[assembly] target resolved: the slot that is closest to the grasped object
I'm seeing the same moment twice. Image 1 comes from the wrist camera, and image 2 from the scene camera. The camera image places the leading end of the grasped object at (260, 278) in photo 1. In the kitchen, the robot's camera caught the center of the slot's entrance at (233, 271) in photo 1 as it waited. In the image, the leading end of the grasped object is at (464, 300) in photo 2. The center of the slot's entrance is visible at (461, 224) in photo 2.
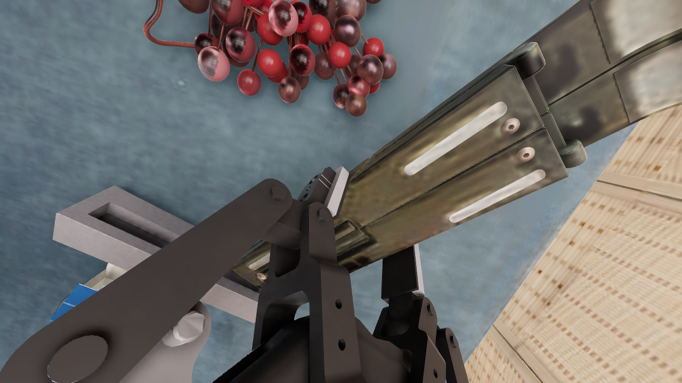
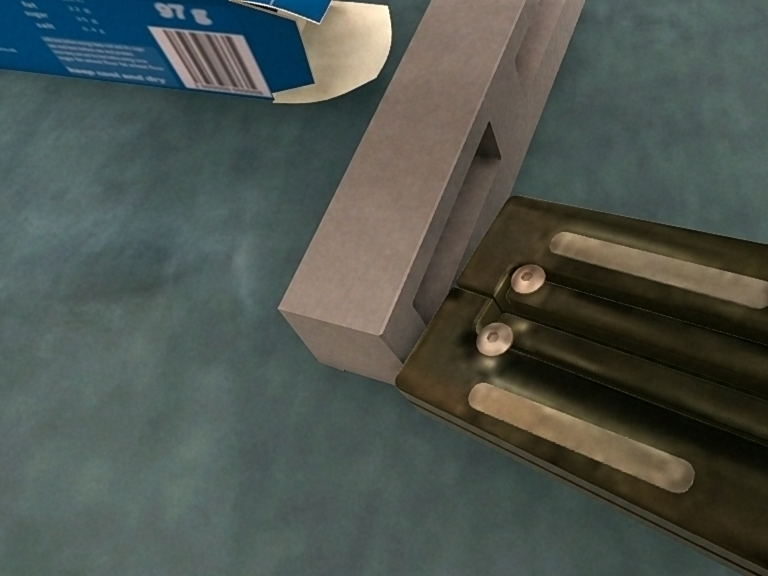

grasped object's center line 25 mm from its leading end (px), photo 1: (277, 268)
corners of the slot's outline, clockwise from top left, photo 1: (207, 249), (266, 277), (259, 293), (196, 264)
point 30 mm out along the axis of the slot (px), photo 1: (249, 251)
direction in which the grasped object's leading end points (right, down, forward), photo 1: [-0.72, 0.51, 0.48]
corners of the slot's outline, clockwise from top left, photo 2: (489, 119), (501, 158), (431, 333), (411, 304)
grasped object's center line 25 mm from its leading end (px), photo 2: (556, 331)
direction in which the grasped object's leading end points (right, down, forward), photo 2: [-0.72, -0.26, 0.65]
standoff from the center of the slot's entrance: 1.0 cm
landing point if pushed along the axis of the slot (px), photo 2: (429, 292)
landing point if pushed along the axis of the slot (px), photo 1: (255, 284)
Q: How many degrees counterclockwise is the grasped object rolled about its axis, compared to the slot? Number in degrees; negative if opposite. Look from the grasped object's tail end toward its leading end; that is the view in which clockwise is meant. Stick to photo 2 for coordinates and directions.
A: -2
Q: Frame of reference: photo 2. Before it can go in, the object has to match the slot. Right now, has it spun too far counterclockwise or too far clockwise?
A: clockwise
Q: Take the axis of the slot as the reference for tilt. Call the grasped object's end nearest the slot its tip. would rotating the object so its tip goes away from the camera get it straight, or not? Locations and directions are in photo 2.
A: no
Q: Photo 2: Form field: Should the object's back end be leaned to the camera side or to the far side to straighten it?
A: The back end should be leaned 13° to the far side.
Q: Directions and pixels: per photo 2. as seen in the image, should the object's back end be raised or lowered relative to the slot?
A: it should be raised.
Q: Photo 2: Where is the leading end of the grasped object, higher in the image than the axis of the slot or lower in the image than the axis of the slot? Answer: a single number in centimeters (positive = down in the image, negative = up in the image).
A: +1.8
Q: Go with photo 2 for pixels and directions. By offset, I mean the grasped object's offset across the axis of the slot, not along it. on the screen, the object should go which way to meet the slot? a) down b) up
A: b
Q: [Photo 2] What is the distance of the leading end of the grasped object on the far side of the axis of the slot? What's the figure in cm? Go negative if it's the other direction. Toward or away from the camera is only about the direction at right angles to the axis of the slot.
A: -1.2
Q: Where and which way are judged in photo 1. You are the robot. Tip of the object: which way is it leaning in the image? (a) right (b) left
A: b
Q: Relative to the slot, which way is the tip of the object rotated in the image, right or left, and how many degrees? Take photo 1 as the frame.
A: Left, 11 degrees
